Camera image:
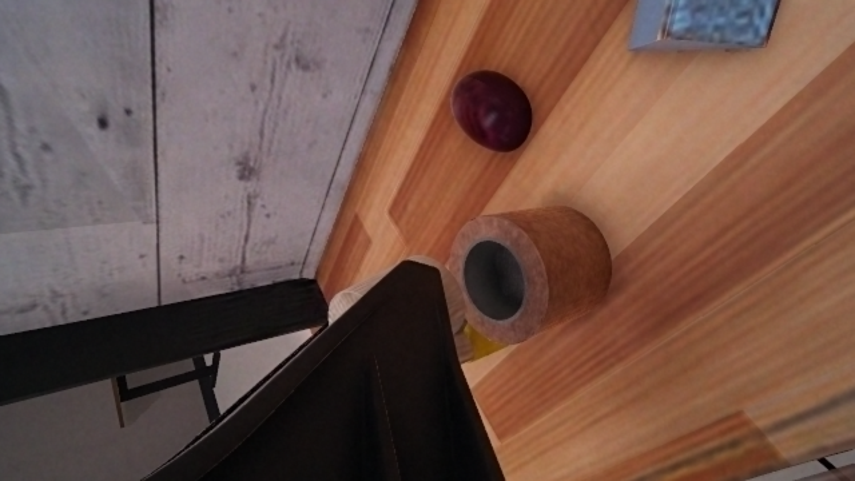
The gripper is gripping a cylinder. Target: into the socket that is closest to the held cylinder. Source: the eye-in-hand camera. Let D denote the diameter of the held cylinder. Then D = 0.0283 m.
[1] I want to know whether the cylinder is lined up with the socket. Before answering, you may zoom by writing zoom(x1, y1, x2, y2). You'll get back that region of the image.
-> zoom(330, 170, 550, 390)
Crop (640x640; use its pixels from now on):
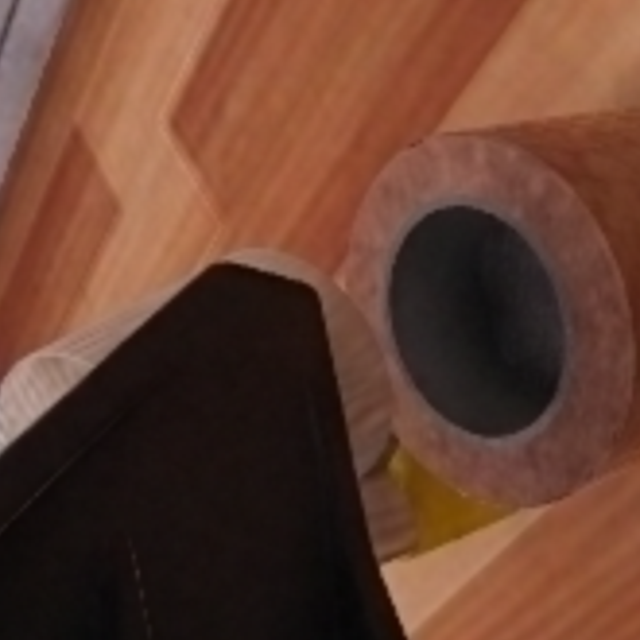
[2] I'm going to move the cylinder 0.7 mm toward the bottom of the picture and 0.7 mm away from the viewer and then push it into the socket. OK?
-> Not yet. Swing the cylinder's tail end 12° toward the top of the picture and 8° away from the viewer, pivoting on its leading end. Then make that move, and push it straight in.
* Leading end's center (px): [289, 367]
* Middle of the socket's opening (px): [470, 321]
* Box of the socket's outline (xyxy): [389, 205, 564, 437]
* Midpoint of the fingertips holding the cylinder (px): [177, 337]
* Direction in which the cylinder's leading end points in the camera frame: [0.62, -0.30, 0.72]
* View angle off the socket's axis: 45°
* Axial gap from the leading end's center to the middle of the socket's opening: 29.8 mm
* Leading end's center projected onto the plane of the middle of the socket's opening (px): [472, 315]
